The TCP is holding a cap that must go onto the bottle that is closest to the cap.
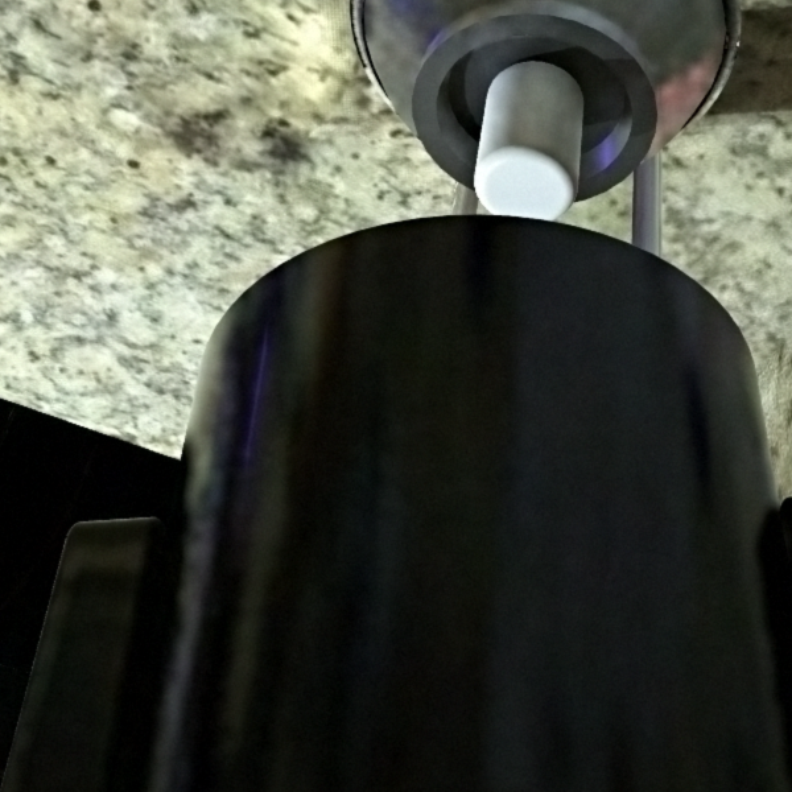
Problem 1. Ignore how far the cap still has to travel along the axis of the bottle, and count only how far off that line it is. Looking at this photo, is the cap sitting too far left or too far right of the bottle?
It's sitting too far left.
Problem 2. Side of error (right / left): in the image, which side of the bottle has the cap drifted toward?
Left
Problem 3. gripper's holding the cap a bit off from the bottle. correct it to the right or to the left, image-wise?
to the right
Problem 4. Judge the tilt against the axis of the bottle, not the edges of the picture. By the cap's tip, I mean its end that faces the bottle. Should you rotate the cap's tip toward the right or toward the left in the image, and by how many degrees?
Toward the right, 5°
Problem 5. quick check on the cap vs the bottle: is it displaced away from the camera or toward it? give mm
toward the camera, 3.3 mm
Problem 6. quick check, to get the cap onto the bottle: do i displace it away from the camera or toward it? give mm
away from the camera, 3.3 mm
